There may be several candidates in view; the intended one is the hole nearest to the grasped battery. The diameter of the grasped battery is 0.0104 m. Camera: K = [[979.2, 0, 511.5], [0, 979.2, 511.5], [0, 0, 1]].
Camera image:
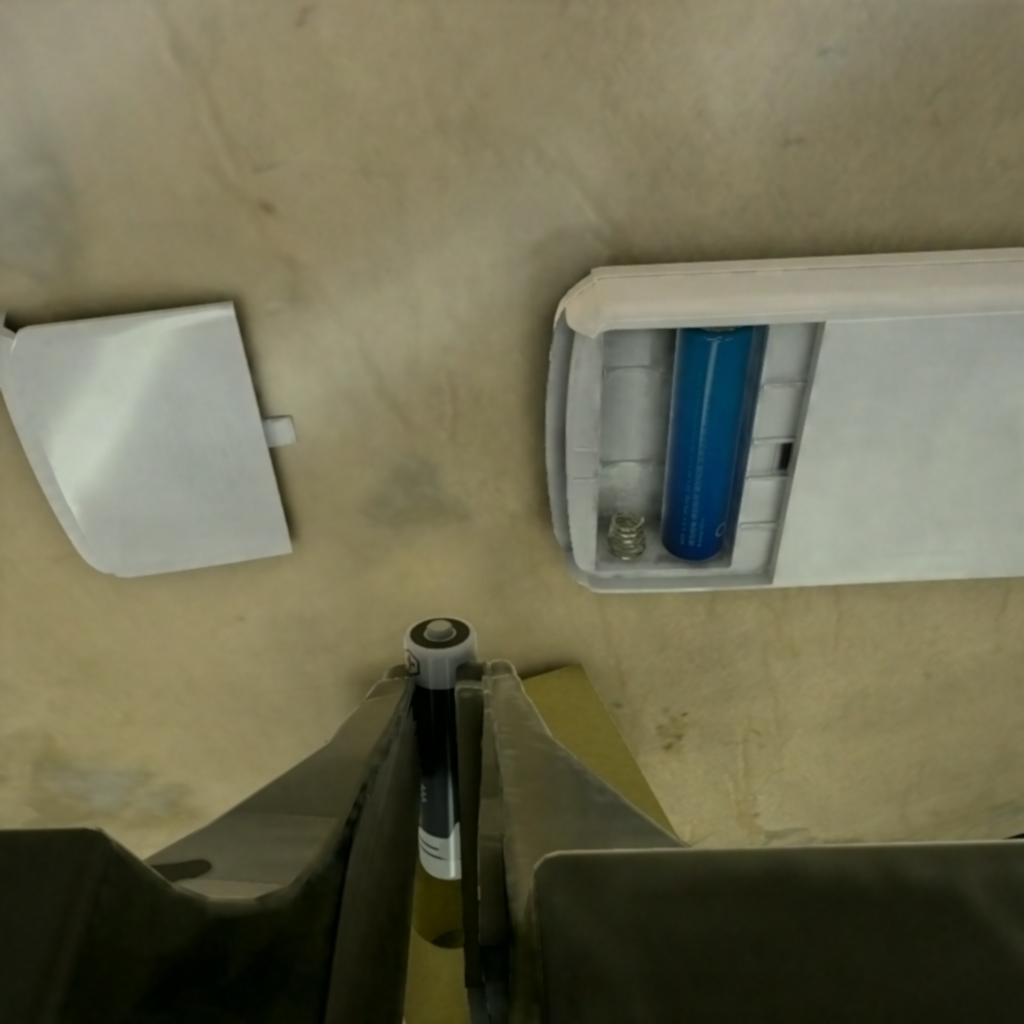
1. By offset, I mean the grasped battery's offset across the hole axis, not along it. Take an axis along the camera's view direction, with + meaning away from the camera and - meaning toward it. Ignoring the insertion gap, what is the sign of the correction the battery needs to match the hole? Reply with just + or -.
-

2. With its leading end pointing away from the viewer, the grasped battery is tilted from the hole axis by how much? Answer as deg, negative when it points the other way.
-17

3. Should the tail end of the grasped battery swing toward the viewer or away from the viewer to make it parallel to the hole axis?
Toward

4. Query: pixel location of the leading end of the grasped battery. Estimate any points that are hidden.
[452, 857]

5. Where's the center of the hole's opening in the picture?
[454, 900]

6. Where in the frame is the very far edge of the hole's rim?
[451, 856]

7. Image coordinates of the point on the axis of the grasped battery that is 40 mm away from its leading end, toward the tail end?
[440, 646]

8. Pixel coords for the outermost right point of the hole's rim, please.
[502, 895]

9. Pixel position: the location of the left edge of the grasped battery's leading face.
[420, 860]

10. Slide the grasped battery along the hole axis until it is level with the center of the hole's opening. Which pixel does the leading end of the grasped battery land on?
[454, 874]

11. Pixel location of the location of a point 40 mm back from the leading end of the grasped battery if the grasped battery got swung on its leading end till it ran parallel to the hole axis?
[440, 705]
